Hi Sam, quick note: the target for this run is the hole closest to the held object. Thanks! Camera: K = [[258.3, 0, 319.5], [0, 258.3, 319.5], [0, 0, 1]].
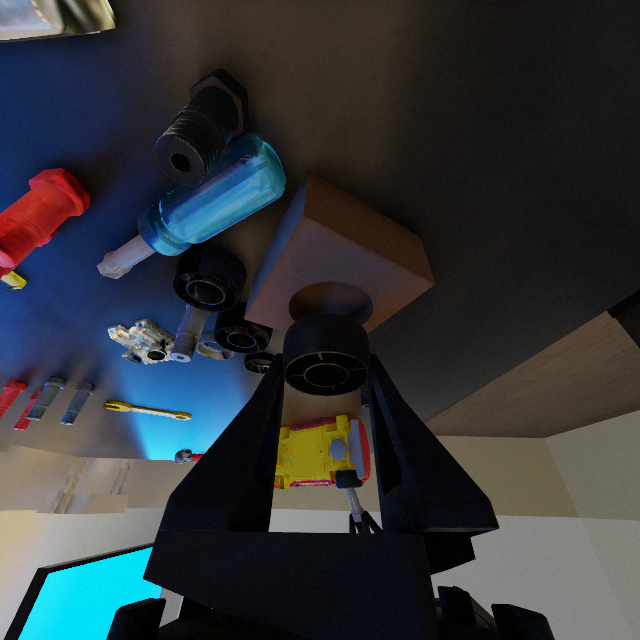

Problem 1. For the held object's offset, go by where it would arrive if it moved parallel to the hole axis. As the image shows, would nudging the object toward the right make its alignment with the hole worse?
No
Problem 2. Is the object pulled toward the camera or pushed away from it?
pushed
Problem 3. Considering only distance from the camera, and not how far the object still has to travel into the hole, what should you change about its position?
Move it closer to the camera
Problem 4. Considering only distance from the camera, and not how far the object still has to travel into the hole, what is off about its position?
It is too far from the camera
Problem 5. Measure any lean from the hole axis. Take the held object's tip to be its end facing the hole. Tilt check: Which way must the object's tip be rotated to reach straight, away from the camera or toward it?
The tip must be rotated 7° toward the camera.
